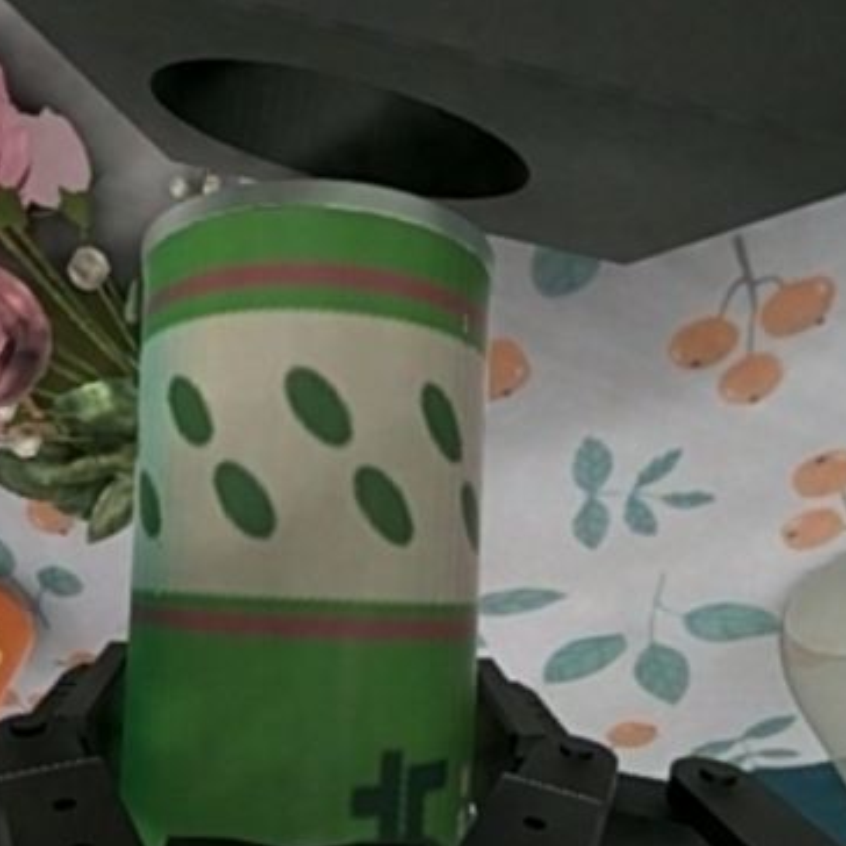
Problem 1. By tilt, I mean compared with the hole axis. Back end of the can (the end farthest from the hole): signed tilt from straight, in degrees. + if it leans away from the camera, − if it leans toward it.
-18.8°
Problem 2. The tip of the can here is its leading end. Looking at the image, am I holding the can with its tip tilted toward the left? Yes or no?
Yes
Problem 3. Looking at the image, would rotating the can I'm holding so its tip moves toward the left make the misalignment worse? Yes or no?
Yes
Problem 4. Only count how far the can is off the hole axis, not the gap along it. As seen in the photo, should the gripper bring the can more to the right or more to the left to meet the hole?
It should bring it more to the left.
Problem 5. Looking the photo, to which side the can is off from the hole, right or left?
Right
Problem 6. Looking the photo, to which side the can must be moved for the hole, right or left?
Left
